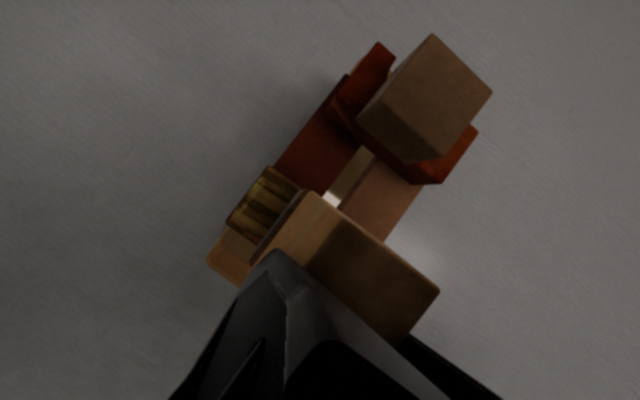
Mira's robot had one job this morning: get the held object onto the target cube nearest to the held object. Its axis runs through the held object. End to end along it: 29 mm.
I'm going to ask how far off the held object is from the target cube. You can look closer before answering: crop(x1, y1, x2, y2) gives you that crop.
crop(180, 150, 410, 380)
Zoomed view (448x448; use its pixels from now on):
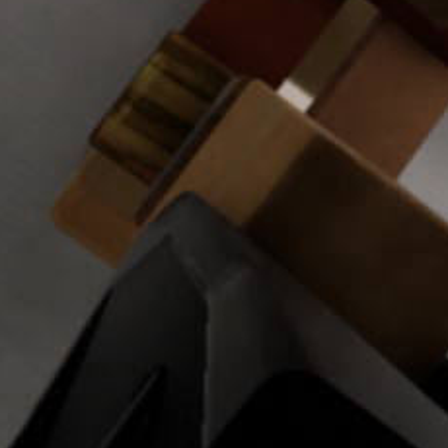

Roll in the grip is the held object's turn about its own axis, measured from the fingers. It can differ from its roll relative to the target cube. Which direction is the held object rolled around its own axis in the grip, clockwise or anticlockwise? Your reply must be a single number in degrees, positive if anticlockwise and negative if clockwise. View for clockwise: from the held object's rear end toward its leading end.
-1
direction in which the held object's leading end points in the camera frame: [-0.23, -0.21, 0.95]
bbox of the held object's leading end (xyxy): [130, 74, 398, 329]

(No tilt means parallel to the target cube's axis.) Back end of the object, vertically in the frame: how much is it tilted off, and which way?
12°, down

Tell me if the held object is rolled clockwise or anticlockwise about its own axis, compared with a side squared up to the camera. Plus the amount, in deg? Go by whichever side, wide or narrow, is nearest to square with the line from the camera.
anticlockwise, 24 deg

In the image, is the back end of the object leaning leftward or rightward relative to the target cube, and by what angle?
Rightward, 6°

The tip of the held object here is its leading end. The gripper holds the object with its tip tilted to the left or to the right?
The tip is tilted to the left.

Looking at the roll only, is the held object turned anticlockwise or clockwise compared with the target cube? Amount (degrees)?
anticlockwise, 1 deg
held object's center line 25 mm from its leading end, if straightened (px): (300, 256)
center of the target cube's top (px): (261, 200)

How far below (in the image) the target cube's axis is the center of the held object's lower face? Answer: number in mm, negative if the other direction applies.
0
